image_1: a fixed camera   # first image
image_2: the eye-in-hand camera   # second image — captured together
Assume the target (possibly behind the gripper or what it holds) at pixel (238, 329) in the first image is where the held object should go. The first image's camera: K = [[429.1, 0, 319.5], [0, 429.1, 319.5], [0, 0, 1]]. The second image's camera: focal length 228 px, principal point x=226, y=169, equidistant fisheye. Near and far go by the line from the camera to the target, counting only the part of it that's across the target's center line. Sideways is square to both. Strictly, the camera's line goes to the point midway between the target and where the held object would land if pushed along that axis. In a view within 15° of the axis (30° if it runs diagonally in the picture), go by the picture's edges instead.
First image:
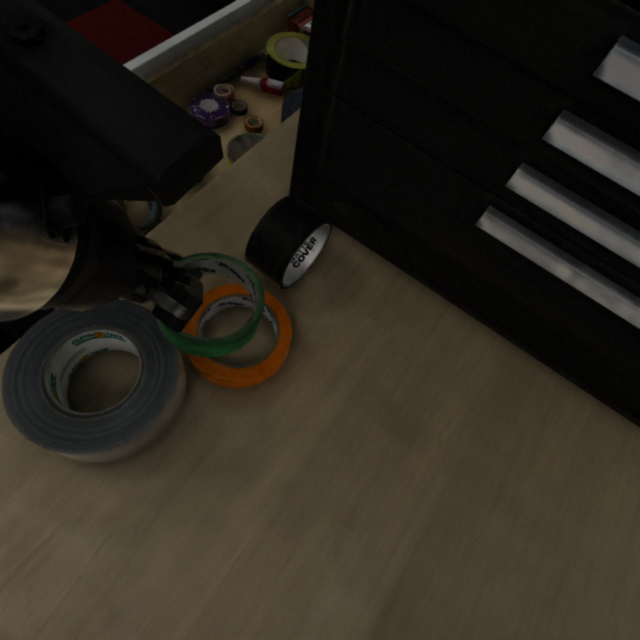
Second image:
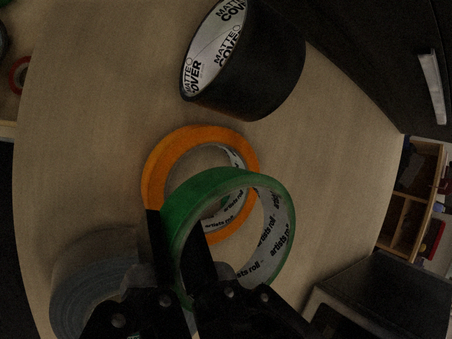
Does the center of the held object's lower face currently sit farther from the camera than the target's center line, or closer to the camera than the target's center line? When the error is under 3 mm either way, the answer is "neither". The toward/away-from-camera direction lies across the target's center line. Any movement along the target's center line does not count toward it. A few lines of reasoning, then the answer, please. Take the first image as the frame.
The first image: leading end at x=210, y=310, target at x=238, y=329
The second image: leading end at x=218, y=236, target at x=210, y=190
Let g be the gap along the axis, d the offset away from the first image's camera, and s the offset to the right in the first image
s ≈ -23.9 mm
In the first image it looks 18.1 mm out along the axis: 0.41 g + 0.91 d + 0.06 s = 18.1
In the second image it looks 19.7 mm out along the axis: 0.56 g - 0.77 d + 0.31 s = 19.7
Solving: g = 48.1 mm, d = -0.2 mm
So: neither

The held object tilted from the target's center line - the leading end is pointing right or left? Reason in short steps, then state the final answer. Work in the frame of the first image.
Leading end at x=210, y=310
20 mm back along its center line: x=210, y=299
If it were straight, that would be at x=209, y=299
The difference has a component of 1.3 px right
At about 1.21 px/mm, that's 1.3 / 1.21 = 1.1 mm
Its rear end leans asin(1.1 / 20) = 3° that way, so its leading end points left
So: Left

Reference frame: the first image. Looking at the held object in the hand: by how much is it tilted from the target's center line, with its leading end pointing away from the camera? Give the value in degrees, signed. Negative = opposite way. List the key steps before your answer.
If it were straight, the held object would be seen about 27° from end-on
It's seen about 28° from end-on
Its rear end leans 28 - 27 = 1° farther from the camera, so its leading end points closer to the camera
So: -1
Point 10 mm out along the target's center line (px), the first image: x=238, y=325
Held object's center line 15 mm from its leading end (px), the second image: x=232, y=246
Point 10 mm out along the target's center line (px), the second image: x=216, y=194
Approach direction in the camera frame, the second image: [-0.53, -0.22, 0.82]
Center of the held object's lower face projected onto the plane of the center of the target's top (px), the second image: x=188, y=209
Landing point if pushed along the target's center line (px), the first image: x=214, y=332
